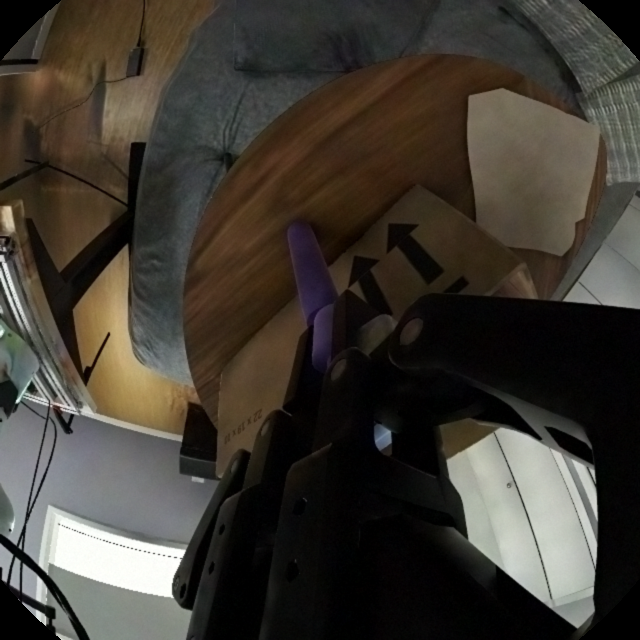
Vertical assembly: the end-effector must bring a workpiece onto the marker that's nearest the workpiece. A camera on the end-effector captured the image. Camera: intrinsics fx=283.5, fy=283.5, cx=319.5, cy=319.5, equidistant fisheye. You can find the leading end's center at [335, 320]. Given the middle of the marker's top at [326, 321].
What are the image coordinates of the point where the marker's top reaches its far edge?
[330, 334]
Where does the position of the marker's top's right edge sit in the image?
[345, 316]
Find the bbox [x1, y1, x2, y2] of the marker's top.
[306, 305, 345, 335]
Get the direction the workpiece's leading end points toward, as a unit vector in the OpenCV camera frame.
[-0.04, -0.60, 0.80]
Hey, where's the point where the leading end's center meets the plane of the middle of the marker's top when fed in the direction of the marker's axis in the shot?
[332, 308]
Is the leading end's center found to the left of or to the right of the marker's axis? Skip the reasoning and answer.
right
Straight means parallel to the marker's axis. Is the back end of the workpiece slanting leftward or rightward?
It slants leftward.
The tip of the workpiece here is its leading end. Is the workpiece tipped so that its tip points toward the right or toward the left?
Its tip points toward the right.
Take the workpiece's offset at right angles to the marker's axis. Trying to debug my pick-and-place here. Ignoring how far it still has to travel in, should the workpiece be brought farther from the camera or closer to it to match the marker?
Farther
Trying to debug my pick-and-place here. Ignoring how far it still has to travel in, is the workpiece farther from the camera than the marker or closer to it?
Closer
